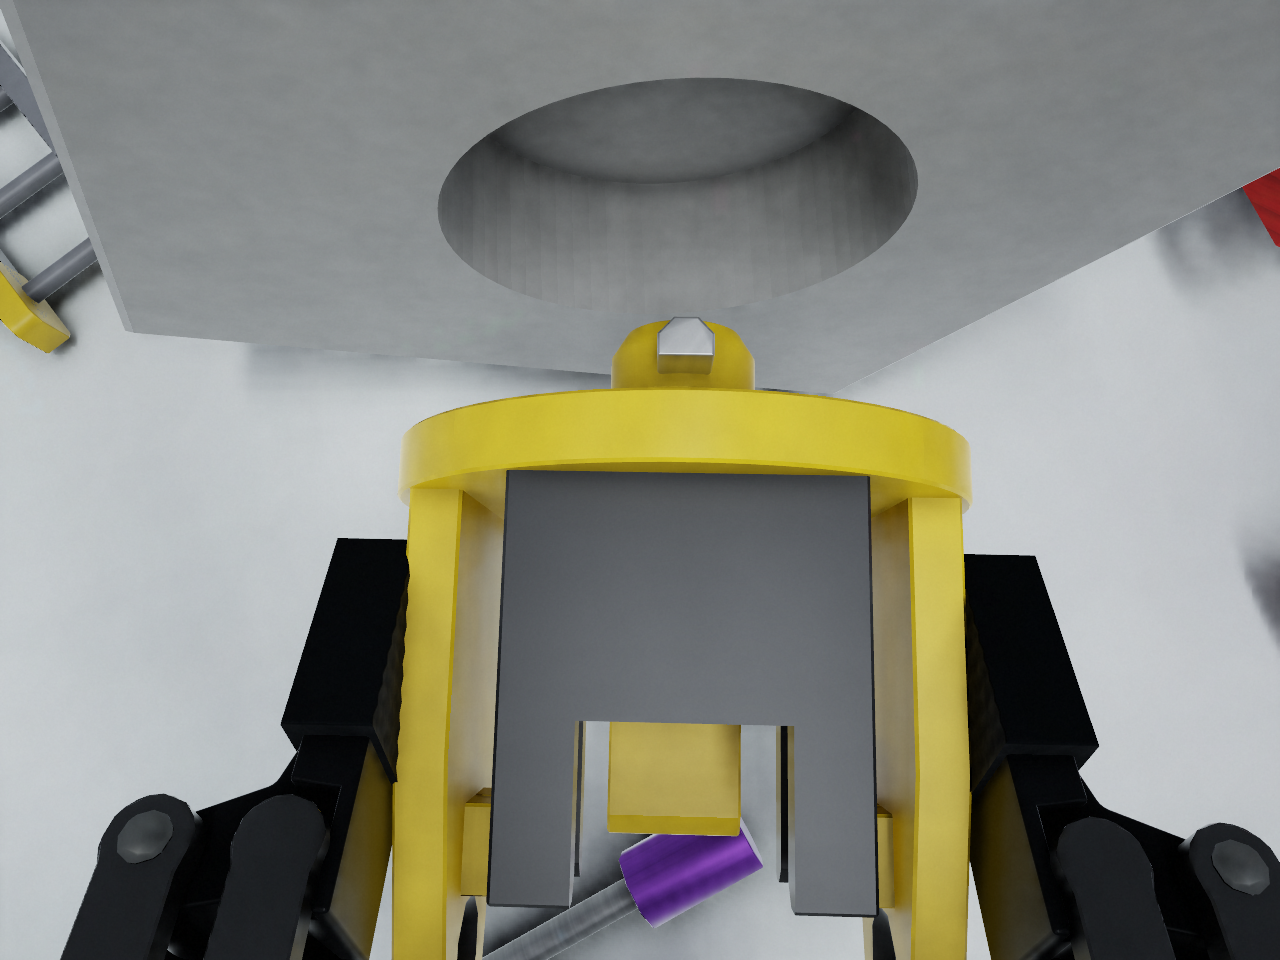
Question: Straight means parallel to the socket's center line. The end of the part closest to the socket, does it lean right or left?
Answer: It leans right.
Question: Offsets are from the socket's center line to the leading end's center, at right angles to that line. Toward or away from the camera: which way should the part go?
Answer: Away from the camera
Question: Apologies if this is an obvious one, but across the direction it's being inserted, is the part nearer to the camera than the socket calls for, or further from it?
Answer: nearer
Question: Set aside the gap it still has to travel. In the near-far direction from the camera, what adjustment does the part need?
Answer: Move it farther from the camera.
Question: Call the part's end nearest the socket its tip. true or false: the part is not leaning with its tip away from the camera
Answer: true
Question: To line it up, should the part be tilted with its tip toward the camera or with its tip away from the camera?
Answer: Tilt it 2° with its tip away from the camera.
